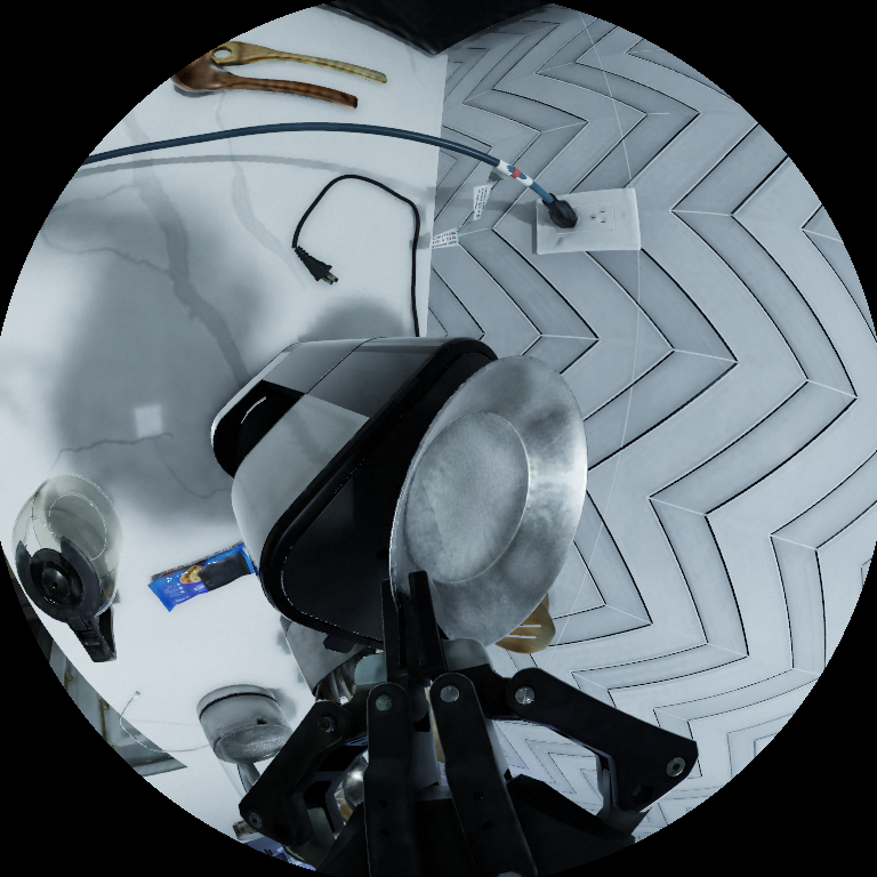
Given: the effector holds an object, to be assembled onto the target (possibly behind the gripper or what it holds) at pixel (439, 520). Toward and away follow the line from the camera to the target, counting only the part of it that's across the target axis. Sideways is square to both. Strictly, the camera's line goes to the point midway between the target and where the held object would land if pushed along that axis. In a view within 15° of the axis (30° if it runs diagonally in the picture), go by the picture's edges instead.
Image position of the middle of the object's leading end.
[475, 500]
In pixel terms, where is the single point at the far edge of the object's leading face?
[516, 522]
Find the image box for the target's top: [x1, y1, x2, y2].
[239, 321, 533, 653]
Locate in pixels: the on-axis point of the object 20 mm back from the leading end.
[509, 510]
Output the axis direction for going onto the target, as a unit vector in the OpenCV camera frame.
[-0.71, -0.22, 0.67]
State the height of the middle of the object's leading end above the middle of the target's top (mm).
15.8
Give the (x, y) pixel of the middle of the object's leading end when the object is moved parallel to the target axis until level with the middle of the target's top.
[451, 490]
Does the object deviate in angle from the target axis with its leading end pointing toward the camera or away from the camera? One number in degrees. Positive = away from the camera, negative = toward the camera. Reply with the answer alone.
7
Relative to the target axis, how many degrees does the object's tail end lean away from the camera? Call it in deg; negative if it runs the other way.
-7
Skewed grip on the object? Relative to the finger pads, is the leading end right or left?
left
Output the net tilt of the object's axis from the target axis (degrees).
9
